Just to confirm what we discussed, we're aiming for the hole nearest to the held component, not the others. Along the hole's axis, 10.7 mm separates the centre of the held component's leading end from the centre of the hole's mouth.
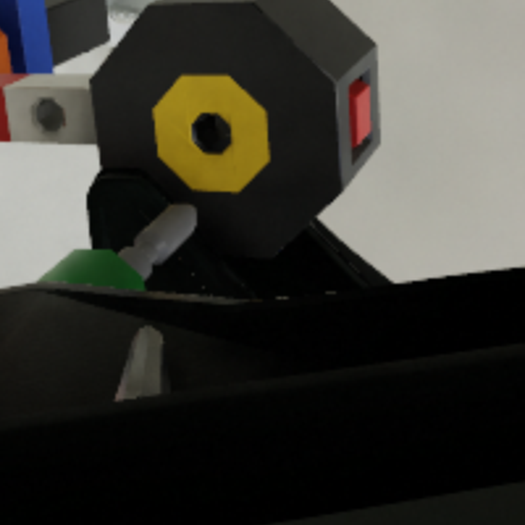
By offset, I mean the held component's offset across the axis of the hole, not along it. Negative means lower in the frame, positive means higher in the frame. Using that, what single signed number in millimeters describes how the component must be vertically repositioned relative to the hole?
+10.9 mm

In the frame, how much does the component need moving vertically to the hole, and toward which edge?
10.9 mm, toward the top edge
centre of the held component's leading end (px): (189, 211)
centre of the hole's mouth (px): (210, 134)
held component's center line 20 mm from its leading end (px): (140, 257)
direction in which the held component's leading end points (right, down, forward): [0.43, -0.35, 0.83]
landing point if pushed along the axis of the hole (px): (211, 190)
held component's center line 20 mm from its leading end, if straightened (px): (140, 257)
